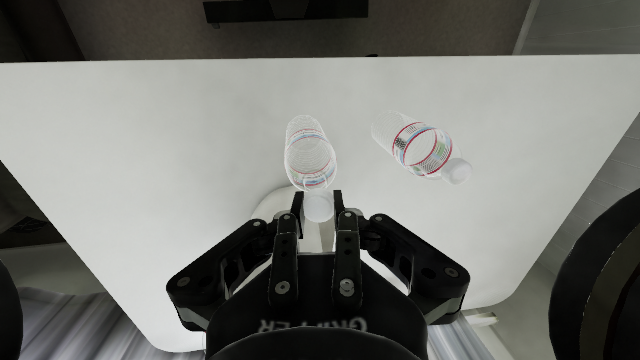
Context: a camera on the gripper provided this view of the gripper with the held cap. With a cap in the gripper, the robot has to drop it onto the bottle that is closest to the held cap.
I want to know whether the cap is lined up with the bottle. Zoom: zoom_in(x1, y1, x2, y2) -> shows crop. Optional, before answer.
zoom_in(240, 140, 340, 240)
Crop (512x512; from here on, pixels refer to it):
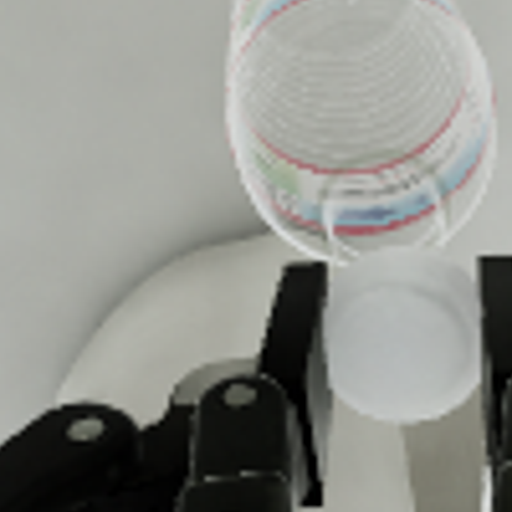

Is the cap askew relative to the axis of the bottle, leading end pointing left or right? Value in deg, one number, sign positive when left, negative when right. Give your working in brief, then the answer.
Leading end at x=403, y=318
10 mm back along its center line: x=403, y=350
If it were straight, that would be at x=411, y=353
The difference has a component of 6.8 px left
At about 6.17 px/mm, that's 6.8 / 6.17 = 1.1 mm
Its tail end leans asin(1.1 / 10) = 6° that way, so its leading end points right
So: -6

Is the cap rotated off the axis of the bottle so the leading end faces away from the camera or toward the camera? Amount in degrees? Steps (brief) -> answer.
If it were straight, the cap would be seen about 35° from end-on
It's seen about 31° from end-on
Its tail end leans 35 - 31 = 4° toward the camera, so its leading end points away from the camera
So: Away, 4 deg

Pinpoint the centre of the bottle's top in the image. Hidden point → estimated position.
x=388, y=238

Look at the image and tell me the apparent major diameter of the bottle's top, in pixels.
117 px

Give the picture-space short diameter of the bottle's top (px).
99 px

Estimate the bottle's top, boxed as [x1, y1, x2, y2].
[331, 187, 446, 287]

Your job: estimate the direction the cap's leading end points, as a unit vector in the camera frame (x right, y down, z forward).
[0.00, -0.42, 0.91]

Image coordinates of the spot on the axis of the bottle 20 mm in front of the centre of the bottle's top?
x=401, y=296

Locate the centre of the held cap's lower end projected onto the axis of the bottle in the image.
x=406, y=318

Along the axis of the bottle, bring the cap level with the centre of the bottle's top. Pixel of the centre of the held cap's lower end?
x=386, y=239
